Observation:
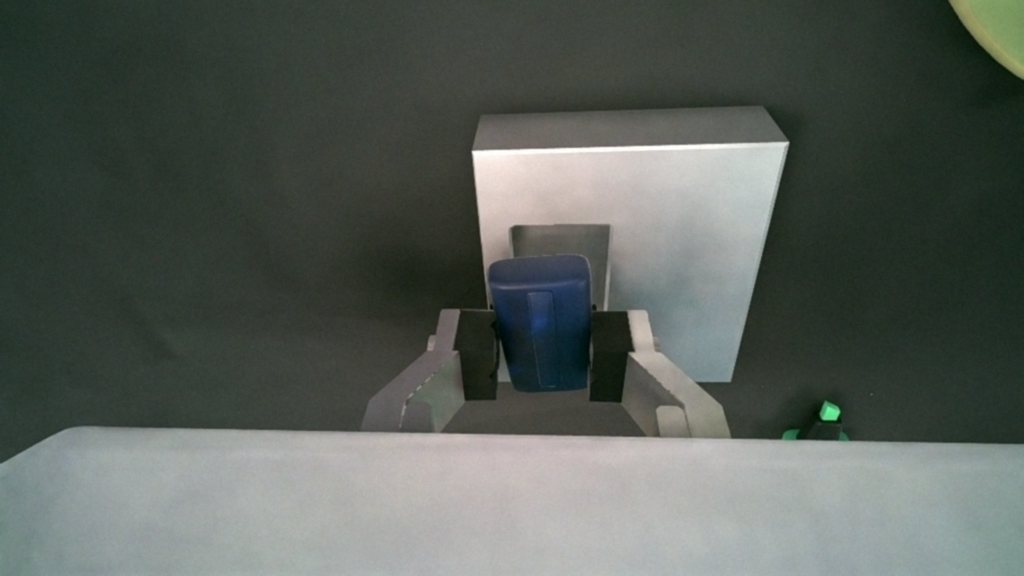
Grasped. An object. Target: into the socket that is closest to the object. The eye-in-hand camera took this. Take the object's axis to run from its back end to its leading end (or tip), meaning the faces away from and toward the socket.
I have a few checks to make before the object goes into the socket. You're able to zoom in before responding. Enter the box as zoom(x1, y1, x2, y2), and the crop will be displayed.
zoom(400, 120, 680, 400)
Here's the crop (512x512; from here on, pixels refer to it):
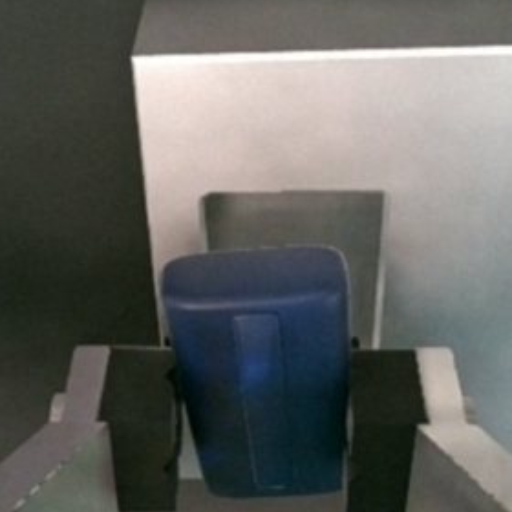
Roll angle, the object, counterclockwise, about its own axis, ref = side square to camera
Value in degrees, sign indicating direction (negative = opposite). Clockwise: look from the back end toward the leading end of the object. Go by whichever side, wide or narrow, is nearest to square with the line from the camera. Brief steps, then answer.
Across its leading end, its midline runs from (186, 354) to (342, 344)
Square to the camera, that would run from (186, 347) to (342, 351)
So it's rolled about 6° counterclockwise
Answer: +6
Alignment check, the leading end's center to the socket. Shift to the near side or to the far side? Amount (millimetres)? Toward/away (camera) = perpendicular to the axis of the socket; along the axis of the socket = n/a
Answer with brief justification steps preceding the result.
Leading end at (264, 349), socket at (294, 305)
Gap along the axis ≈ 5.4 mm
Pushed straight in, it lands at (264, 326)
Its miss has a component of 21.2 px to the far side
Scale that way ≈ 5.25 px/mm
Offset = 21.2 / 5.25 = 4.0 mm
Answer: near side, 4.0 mm
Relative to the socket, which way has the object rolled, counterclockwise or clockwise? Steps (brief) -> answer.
Across its leading end, its midline runs from (186, 354) to (342, 344)
Matched to the socket, that would run from (186, 349) to (342, 348)
So it's rolled about 4° counterclockwise
Answer: counterclockwise
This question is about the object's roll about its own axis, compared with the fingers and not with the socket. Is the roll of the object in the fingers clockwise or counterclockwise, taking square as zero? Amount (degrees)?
counterclockwise, 6°
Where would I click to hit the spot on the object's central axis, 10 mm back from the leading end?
(263, 395)
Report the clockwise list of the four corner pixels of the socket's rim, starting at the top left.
(197, 192), (391, 189), (378, 403), (212, 403)
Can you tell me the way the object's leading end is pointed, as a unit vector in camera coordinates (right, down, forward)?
[0.05, -0.61, 0.79]
